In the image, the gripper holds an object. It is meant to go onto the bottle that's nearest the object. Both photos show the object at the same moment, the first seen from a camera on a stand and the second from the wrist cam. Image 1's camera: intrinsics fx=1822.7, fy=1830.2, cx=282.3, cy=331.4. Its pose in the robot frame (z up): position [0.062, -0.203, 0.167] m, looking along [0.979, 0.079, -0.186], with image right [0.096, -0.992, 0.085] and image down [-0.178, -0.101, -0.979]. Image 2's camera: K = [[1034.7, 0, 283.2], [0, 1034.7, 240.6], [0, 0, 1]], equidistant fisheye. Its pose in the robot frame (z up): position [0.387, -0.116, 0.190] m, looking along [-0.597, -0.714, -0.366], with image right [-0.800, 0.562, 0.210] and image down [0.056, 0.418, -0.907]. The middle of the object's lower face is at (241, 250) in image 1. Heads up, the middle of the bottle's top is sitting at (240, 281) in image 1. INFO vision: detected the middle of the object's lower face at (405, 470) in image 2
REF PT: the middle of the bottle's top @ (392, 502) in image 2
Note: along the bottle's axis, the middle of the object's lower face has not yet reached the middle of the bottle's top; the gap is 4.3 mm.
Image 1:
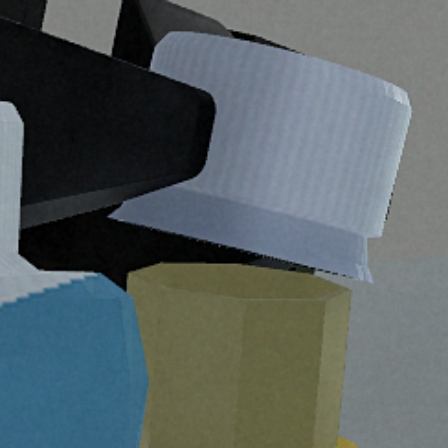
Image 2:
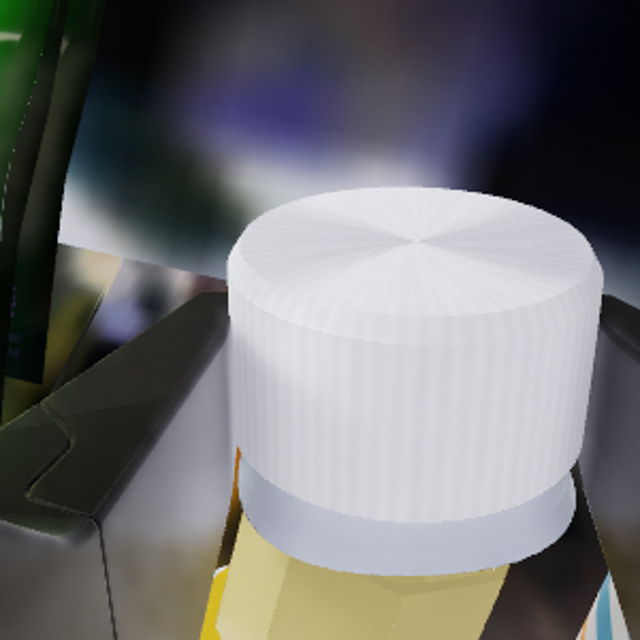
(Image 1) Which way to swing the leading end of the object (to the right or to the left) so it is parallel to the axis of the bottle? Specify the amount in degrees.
Right, 9.1 deg
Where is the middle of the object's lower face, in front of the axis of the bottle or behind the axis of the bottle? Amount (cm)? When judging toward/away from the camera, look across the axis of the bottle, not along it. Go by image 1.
In front, 0.03 cm
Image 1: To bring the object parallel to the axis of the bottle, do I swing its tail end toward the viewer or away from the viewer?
Toward
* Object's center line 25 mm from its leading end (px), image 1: (284, 75)
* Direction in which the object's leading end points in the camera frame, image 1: [-0.24, 0.97, 0.03]
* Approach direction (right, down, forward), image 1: [-0.09, 0.98, 0.19]
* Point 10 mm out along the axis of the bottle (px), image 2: (417, 427)
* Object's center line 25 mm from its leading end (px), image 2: (416, 254)
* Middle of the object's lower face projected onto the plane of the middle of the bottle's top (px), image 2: (395, 502)
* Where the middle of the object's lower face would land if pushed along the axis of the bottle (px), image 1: (239, 281)
